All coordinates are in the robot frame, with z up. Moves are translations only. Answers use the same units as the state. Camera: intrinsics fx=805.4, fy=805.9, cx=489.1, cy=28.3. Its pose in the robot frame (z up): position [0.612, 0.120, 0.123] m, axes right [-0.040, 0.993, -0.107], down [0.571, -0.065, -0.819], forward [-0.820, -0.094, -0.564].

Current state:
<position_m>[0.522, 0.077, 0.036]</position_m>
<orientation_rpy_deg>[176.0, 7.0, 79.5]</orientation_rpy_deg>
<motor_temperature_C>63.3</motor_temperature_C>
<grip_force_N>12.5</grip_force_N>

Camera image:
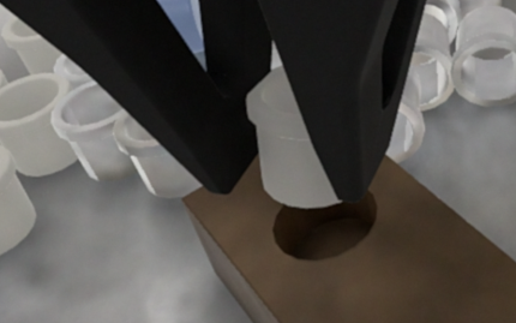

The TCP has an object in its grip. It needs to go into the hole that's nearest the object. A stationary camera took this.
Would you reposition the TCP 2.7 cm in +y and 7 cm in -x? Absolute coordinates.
[0.452, 0.104, 0.036]
